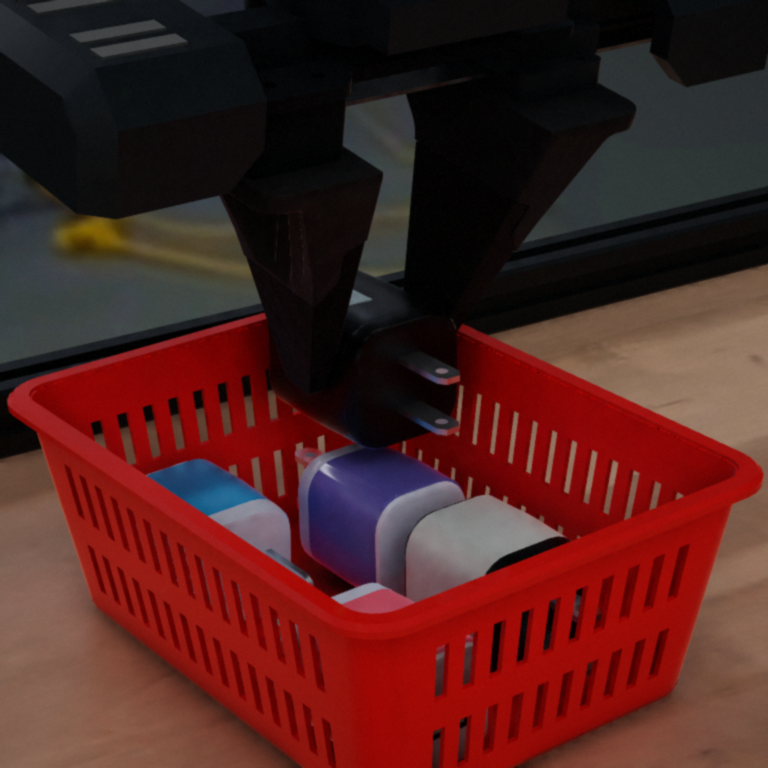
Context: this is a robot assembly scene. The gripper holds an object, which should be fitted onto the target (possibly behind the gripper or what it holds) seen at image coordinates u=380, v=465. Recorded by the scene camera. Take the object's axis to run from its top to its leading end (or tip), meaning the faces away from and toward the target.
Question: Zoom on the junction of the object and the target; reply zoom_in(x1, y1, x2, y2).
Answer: zoom_in(200, 240, 540, 580)
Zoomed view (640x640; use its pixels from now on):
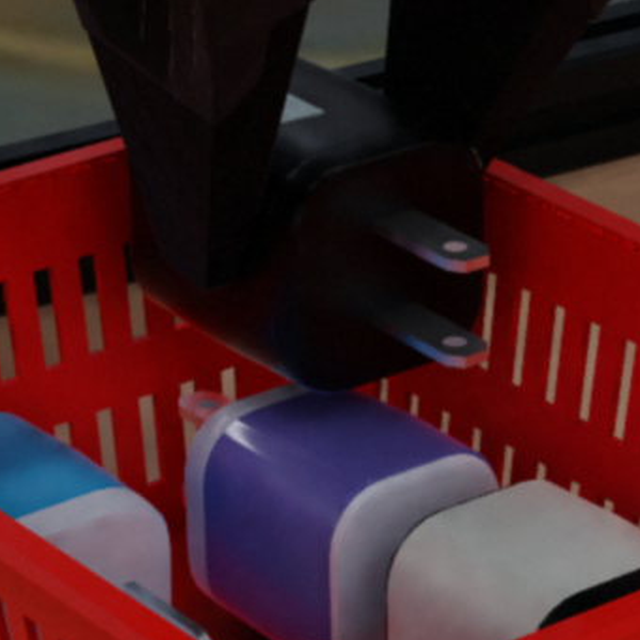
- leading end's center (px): (305, 335)
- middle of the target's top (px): (339, 423)
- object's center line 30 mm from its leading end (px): (303, 119)
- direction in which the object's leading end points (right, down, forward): [0.00, 0.91, 0.41]
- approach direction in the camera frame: [0.02, 0.92, 0.40]
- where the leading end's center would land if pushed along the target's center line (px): (305, 356)
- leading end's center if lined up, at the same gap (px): (339, 401)

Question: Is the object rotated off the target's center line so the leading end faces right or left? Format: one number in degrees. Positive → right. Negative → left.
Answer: -1

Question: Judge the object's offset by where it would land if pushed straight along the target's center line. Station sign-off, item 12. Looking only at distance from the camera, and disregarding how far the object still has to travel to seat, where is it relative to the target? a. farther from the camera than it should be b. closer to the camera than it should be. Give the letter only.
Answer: a

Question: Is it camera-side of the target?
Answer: No.
